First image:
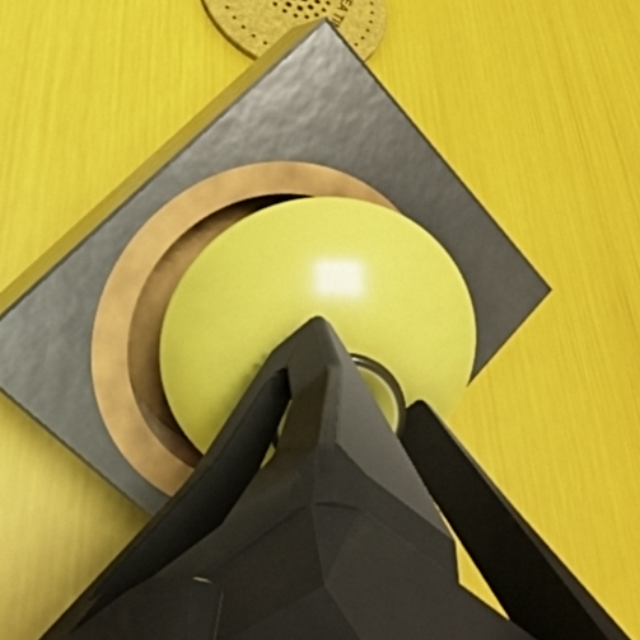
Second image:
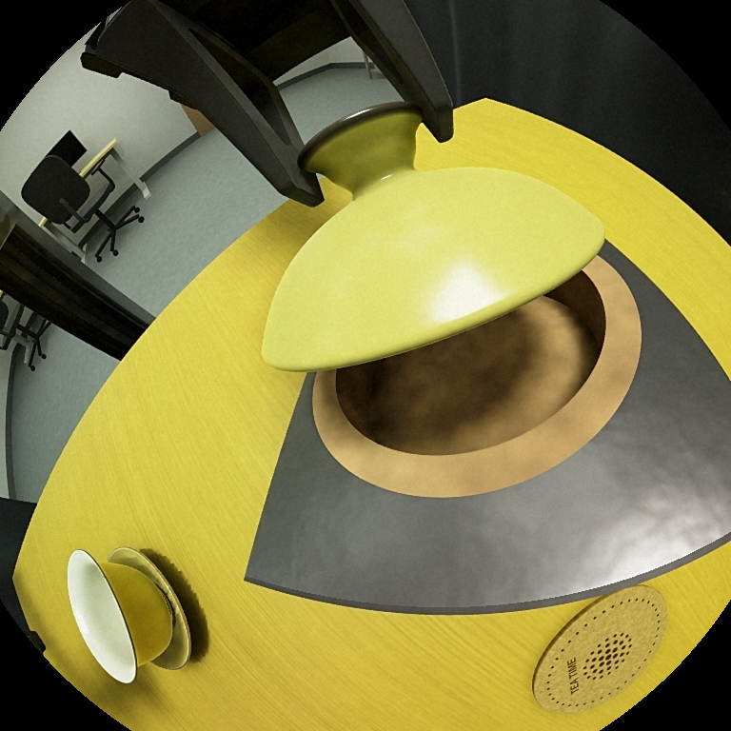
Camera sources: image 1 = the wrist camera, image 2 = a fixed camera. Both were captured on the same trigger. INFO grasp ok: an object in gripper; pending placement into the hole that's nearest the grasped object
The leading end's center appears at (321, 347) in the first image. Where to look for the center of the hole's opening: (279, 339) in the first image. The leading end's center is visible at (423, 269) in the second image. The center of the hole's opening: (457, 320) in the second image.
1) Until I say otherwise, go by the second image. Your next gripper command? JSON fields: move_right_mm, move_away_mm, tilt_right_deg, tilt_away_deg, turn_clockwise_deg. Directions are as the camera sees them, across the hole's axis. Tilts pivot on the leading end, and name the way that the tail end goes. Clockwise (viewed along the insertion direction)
{"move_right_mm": 2.0, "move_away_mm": 5.6, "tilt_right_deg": -4, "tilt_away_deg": -14, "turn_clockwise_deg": 0}
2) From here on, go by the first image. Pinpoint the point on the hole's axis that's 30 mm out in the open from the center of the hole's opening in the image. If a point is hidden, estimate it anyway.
(313, 376)
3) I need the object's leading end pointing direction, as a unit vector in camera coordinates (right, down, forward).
[-0.15, -0.19, 0.97]
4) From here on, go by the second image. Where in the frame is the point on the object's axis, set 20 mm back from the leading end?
(385, 185)
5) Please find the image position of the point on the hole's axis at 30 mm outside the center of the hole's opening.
(408, 221)
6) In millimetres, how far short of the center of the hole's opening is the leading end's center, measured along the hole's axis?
20.4 mm
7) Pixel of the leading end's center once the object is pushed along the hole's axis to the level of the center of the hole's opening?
(456, 335)
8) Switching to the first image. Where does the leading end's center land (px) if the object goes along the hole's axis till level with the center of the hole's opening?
(298, 325)
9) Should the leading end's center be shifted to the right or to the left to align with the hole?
Left
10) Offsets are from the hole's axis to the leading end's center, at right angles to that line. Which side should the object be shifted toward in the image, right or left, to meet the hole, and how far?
Left, 5.1 mm
